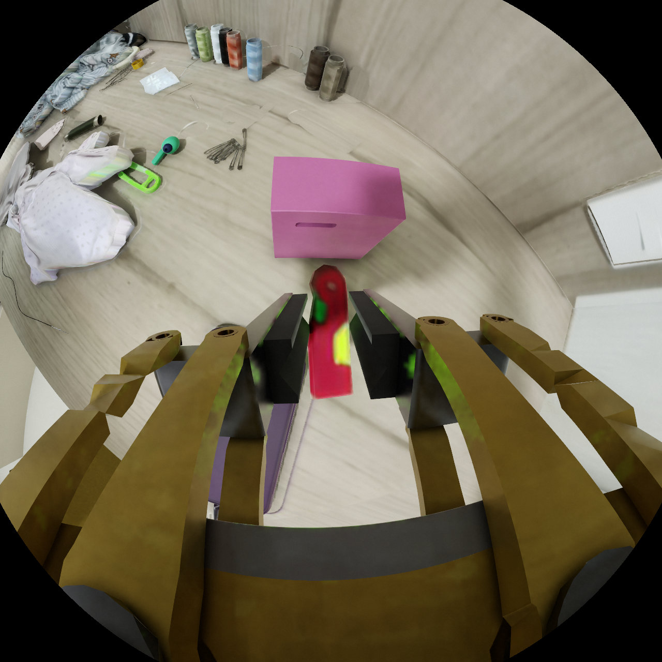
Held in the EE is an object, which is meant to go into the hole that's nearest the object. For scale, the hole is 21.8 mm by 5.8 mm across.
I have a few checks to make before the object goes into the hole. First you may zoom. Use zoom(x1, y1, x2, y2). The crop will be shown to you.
zoom(240, 180, 460, 400)
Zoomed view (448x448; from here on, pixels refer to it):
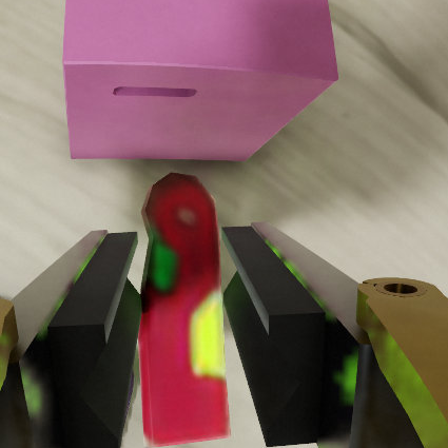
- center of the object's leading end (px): (178, 173)
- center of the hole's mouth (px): (154, 91)
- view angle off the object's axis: 76°
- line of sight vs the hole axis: 67°
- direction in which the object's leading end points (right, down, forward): [-0.04, -1.00, -0.02]
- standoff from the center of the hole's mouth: 20.5 mm
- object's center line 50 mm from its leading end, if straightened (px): (184, 363)
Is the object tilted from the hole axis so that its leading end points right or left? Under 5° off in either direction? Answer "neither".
neither
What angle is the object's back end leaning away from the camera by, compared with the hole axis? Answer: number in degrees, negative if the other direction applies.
1
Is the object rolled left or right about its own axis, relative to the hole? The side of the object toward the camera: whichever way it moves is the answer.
right
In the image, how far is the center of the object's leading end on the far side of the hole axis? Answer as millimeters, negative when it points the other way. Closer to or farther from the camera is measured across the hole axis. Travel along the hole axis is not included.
7.9
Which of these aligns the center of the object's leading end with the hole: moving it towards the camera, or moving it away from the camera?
towards
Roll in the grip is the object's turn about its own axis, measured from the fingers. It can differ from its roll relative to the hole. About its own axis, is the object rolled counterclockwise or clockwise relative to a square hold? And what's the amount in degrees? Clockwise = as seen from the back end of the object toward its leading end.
clockwise, 21°
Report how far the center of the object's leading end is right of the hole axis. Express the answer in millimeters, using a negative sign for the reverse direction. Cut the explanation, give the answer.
5.7
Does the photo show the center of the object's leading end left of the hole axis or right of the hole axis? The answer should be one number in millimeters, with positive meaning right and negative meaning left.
5.7
